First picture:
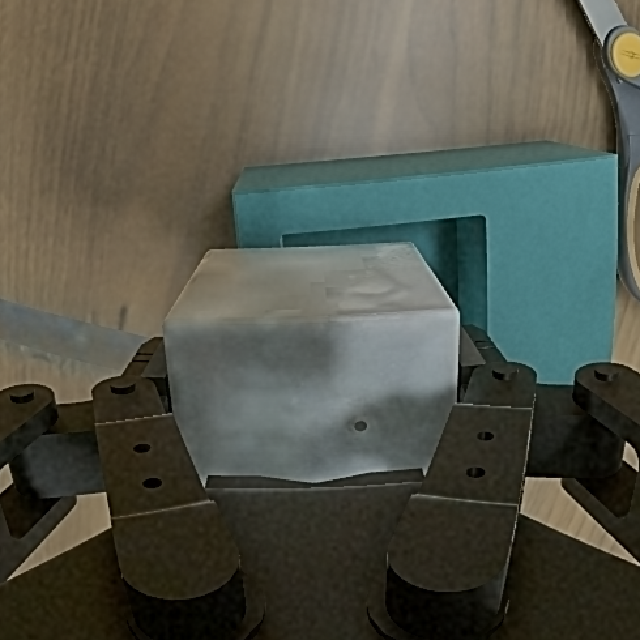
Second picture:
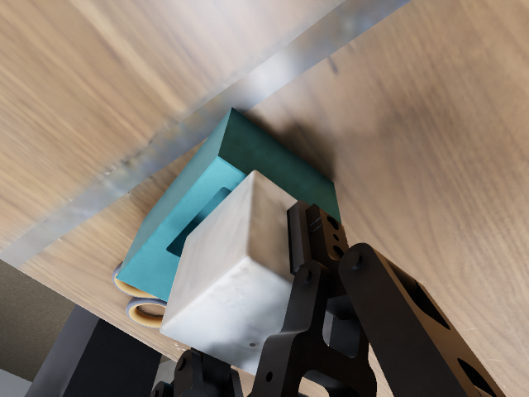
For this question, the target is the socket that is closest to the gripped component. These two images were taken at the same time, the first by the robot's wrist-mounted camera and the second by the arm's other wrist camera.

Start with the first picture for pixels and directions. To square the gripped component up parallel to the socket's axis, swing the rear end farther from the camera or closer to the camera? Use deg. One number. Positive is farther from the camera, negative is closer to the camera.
1
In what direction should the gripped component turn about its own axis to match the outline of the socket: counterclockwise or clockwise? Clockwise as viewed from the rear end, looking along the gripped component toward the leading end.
counterclockwise
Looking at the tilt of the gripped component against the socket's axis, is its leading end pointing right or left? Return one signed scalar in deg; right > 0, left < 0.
2
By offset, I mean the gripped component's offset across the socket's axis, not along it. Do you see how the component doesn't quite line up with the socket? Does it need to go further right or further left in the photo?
It needs to go further right.
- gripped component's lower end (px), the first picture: [313, 341]
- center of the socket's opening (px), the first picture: [390, 323]
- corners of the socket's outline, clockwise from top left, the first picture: [279, 234], [485, 214], [486, 396], [297, 420]
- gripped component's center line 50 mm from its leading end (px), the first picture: [315, 438]
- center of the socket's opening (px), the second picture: [237, 246]
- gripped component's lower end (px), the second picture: [261, 233]
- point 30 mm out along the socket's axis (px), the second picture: [230, 292]
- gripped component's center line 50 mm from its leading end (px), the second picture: [258, 322]
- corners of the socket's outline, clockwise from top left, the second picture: [223, 185], [312, 242], [247, 292], [164, 249]
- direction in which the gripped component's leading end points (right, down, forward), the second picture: [0.02, -0.59, 0.81]
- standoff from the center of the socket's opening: 7 mm
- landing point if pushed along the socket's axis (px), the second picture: [262, 223]
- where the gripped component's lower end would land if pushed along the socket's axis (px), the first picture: [312, 330]
